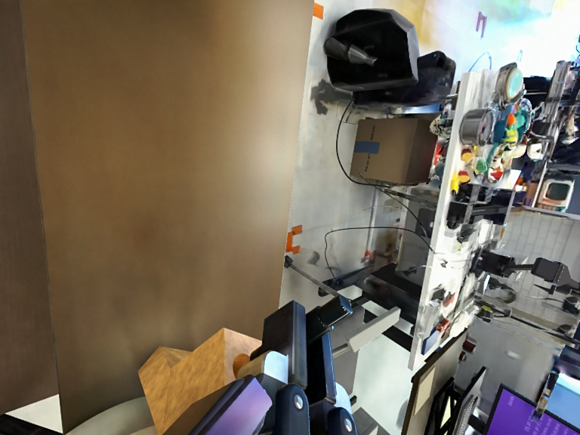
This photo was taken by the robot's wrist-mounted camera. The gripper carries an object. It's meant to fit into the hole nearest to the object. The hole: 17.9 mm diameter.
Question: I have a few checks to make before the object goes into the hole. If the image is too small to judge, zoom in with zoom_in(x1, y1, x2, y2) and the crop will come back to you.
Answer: zoom_in(210, 300, 340, 430)
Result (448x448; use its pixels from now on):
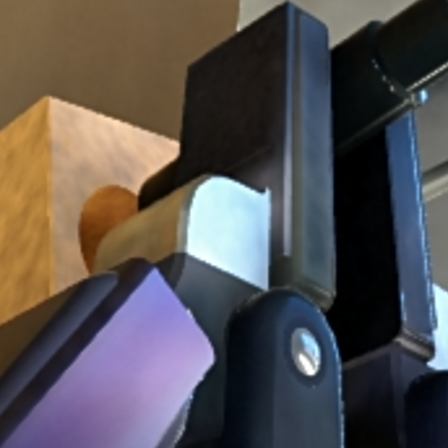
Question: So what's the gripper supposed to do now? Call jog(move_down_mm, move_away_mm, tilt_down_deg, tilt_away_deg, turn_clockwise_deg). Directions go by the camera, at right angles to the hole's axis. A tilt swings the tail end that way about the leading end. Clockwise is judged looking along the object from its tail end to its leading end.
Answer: jog(0.2, -1.9, 0, 2, 0)
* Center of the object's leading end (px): (167,216)
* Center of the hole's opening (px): (126,246)
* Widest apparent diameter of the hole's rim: 133 px
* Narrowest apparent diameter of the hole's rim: 85 px
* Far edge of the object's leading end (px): (189,201)
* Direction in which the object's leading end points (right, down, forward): [-0.72, 0.62, 0.31]
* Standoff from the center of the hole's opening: 7.3 mm
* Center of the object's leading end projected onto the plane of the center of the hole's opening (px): (133,240)
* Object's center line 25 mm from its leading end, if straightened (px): (292,130)
